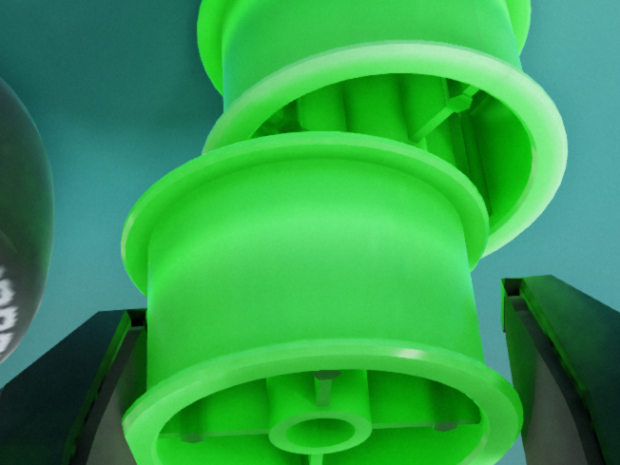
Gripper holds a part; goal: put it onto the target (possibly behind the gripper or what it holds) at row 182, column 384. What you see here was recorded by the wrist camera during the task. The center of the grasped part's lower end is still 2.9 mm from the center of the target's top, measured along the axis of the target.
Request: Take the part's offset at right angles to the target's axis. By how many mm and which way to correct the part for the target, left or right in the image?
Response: 7.8 mm right
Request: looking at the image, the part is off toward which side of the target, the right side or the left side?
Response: the left side
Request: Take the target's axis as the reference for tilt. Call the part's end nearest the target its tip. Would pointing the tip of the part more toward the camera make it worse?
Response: Yes
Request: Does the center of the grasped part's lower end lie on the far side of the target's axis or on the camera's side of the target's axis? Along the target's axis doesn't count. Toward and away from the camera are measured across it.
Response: far side
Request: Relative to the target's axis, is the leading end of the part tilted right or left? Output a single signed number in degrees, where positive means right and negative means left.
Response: 0.2
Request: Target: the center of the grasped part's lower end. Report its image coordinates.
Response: (305, 240)
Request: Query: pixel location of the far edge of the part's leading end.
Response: (319, 328)
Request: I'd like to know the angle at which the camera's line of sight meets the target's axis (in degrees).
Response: 50.7
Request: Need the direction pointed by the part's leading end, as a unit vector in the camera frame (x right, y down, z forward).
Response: [-0.07, -0.82, 0.57]
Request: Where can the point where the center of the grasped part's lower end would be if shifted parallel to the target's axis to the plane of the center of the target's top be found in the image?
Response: (303, 216)
